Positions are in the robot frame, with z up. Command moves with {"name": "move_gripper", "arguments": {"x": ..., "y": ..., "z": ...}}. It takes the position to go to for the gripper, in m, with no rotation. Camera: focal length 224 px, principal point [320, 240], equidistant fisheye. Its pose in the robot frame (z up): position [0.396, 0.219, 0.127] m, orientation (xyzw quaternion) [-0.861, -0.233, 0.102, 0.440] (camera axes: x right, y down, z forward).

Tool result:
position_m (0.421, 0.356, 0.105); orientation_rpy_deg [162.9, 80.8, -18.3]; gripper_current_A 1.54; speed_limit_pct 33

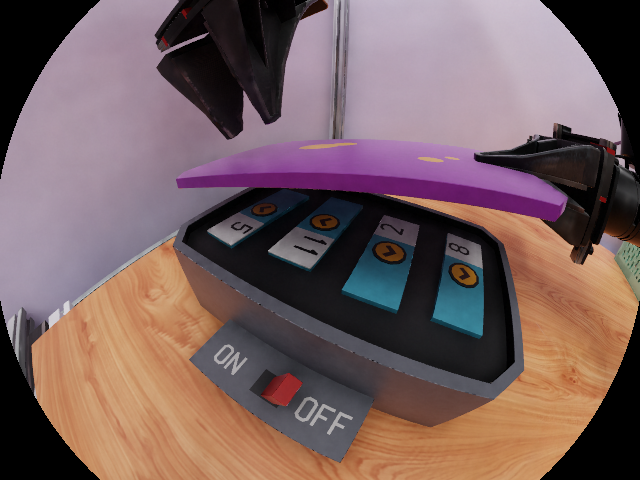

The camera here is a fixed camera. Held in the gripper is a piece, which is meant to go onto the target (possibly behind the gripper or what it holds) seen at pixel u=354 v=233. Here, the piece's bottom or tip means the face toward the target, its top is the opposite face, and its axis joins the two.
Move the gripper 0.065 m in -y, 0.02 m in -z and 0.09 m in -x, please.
{"name": "move_gripper", "arguments": {"x": 0.331, "y": 0.291, "z": 0.085}}
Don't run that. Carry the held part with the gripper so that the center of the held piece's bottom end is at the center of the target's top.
{"name": "move_gripper", "arguments": {"x": 0.432, "y": 0.331, "z": 0.069}}
